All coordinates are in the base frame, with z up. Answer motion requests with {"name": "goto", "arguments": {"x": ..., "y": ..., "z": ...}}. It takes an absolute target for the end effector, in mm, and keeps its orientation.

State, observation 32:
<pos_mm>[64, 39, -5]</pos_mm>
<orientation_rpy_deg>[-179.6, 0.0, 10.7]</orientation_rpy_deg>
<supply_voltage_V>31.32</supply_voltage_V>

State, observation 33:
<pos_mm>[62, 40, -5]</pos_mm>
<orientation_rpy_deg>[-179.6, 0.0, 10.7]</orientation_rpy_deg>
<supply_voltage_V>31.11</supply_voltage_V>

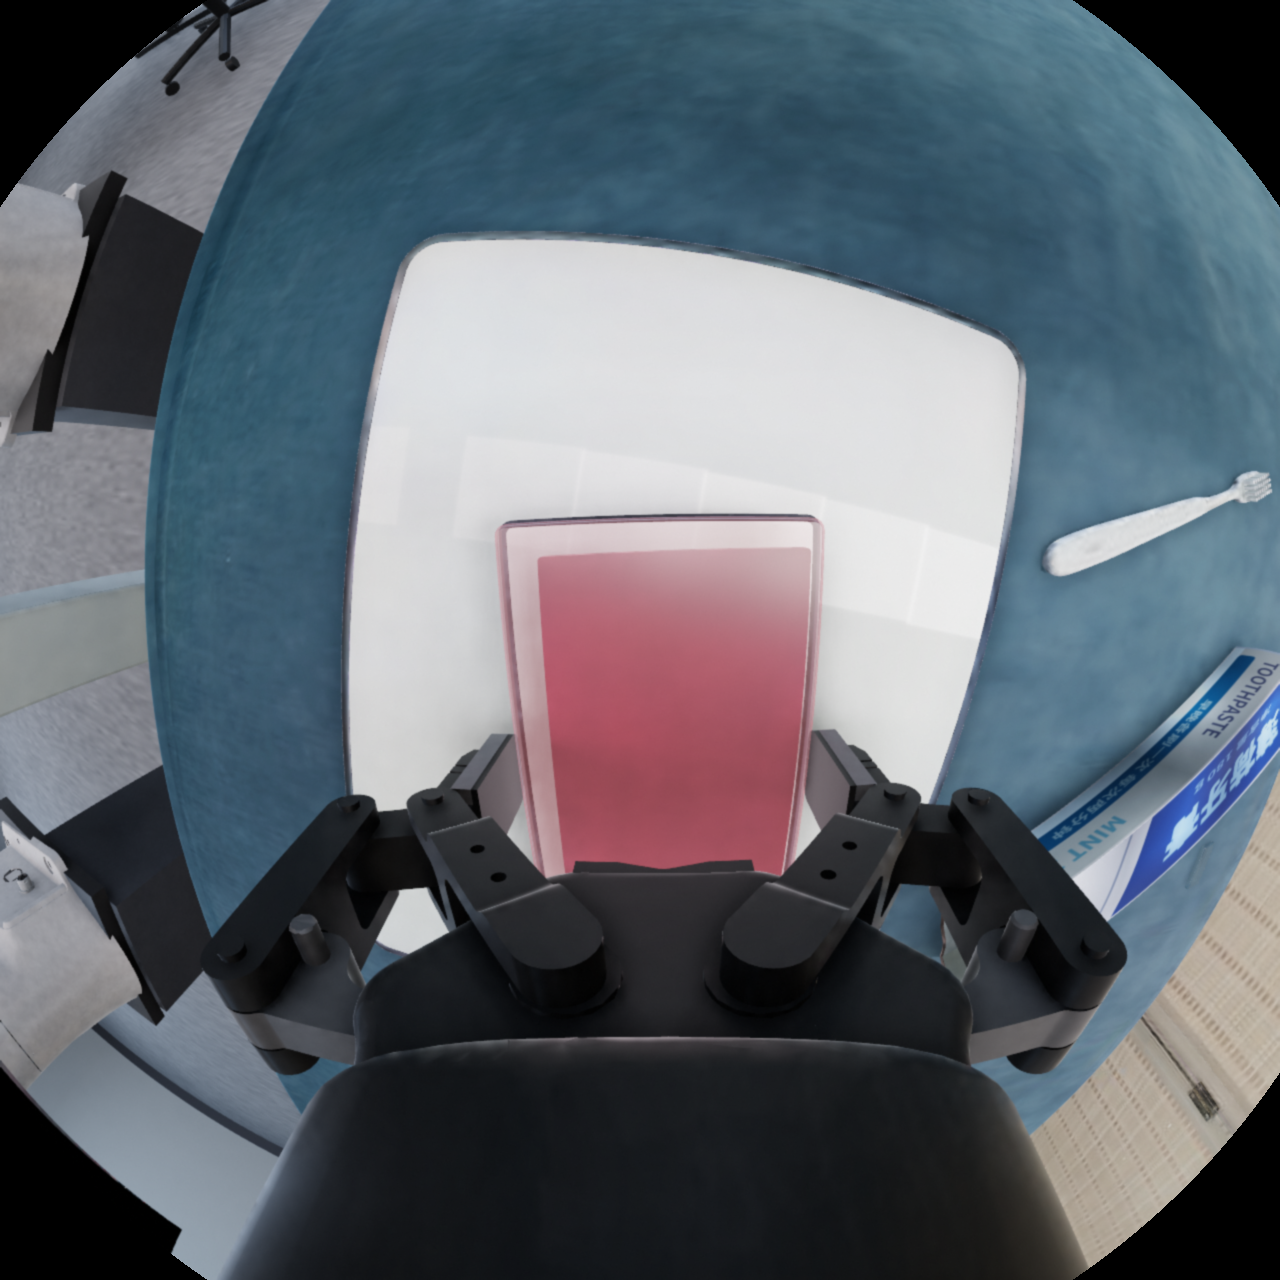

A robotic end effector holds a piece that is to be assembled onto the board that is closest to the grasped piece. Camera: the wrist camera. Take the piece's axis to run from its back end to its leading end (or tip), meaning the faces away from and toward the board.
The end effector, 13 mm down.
{"name": "goto", "arguments": {"x": 62, "y": 40, "z": -18}}

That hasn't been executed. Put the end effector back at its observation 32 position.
{"name": "goto", "arguments": {"x": 64, "y": 39, "z": -5}}
